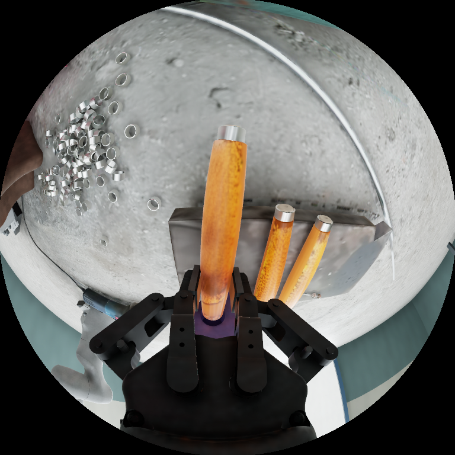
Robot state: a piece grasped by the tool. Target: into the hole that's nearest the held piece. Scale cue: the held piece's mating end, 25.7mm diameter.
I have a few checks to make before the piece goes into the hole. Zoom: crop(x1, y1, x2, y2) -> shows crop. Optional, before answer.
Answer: crop(170, 220, 290, 340)
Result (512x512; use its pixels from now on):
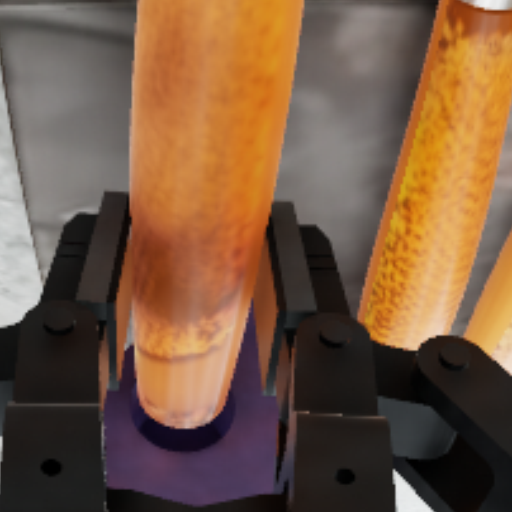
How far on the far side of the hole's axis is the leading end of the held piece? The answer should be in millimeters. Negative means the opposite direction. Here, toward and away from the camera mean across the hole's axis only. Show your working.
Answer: Leading end at (181,395), hole at (182,405)
Gap along the axis ≈ 1.7 mm
Pushed straight in, it lands at (181,398)
Its miss has a component of 6.6 px to the far side
Scale that way ≈ 3.33 px/mm
Offset = 6.6 / 3.33 = 2.0 mm
Answer: +2.0
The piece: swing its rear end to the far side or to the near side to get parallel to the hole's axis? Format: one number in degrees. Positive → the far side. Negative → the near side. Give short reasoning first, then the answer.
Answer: If it were straight, the piece would be seen about 25° from end-on
It's seen about 34° from end-on
Its rear end leans 34 - 25 = 9° to the far side, so its leading end points to the near side
Answer: -9
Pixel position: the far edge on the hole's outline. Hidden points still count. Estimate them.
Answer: (186,360)
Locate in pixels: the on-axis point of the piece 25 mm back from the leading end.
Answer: (187,337)
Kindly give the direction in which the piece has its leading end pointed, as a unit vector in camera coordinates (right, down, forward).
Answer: [-0.11, 0.91, 0.41]
